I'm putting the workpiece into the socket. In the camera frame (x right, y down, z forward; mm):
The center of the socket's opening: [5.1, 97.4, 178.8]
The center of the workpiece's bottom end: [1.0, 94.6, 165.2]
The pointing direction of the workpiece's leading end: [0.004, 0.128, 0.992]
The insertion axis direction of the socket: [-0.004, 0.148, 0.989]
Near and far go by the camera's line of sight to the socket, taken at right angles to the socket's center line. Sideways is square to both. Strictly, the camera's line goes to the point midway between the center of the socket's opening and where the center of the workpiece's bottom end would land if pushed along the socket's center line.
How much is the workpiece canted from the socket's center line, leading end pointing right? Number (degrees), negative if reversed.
1
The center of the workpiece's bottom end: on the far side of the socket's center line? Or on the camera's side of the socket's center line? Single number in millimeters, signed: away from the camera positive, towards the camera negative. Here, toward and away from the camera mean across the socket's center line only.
-1
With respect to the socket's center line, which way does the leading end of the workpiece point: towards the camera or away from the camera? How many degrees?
1° towards
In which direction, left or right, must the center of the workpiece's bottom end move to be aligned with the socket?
right
